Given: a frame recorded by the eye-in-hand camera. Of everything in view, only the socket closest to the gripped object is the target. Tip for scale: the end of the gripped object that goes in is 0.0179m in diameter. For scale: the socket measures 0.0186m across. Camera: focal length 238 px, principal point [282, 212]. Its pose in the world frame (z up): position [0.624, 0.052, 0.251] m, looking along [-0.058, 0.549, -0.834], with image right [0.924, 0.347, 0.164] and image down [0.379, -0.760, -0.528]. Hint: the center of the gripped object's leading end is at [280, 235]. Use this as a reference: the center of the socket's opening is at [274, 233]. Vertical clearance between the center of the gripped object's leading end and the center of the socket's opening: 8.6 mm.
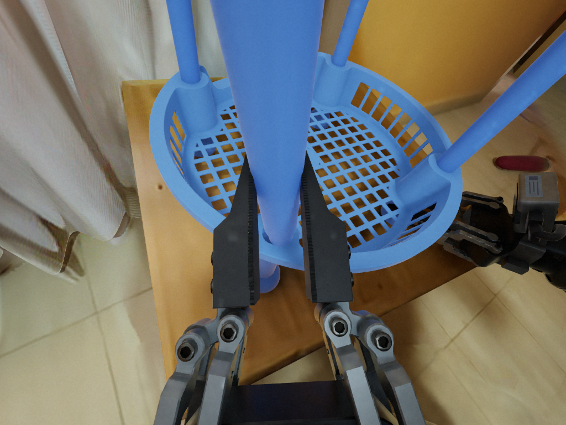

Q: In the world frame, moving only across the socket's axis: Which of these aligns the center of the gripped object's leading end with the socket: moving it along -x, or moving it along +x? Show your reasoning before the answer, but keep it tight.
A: Move right ≈ -5.0 mm, along [1.00, 0.09, 0.00]
Move to the far side ≈ 4.4 mm, along [-0.09, 1.00, 0.00]
x: -5.0 × 1.0 + 4.4 × -0.09 = -5.4 mm
Answer: -x
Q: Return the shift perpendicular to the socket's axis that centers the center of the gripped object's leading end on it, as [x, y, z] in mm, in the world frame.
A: [-5.4, 3.9, 0.0]
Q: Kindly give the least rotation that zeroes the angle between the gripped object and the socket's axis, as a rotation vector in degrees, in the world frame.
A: [-12, 6, 0]
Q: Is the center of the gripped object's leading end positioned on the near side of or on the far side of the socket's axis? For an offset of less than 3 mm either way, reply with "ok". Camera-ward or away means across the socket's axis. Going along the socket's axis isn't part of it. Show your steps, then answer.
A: Leading end at [280, 235], socket at [274, 233]
Gap along the axis ≈ 8.6 mm
Pushed straight in, it lands at [279, 240]
Its miss has a component of 5.2 px to the near side
Scale that way ≈ 1.17 px/mm
Offset = 5.2 / 1.17 = 4.4 mm
Answer: Near side
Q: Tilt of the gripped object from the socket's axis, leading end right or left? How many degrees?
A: 7° right
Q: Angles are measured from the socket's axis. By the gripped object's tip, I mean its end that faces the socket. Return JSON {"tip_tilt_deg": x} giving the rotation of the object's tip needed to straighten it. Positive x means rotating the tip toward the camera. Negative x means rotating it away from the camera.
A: {"tip_tilt_deg": 11}
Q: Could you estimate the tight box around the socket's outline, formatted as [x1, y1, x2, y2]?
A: [262, 222, 286, 244]
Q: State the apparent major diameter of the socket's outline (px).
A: 24
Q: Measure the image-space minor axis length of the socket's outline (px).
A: 21
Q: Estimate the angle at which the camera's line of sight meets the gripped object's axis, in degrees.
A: 18
